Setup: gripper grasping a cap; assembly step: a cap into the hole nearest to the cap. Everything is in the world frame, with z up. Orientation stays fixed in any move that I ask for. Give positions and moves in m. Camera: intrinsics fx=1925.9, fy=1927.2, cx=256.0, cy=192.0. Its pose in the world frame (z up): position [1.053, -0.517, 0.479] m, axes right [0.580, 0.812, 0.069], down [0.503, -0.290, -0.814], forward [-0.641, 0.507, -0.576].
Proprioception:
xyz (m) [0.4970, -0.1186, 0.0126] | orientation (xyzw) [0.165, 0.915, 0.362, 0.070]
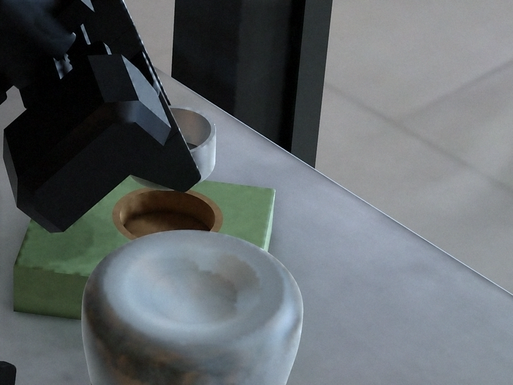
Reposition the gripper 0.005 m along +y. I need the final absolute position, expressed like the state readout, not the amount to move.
[0.4970, -0.1136, 0.0126]
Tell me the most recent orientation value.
[0.165, 0.915, 0.362, 0.070]
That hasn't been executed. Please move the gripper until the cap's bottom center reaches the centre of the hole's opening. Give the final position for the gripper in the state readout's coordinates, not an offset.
[0.4967, -0.1186, -0.0140]
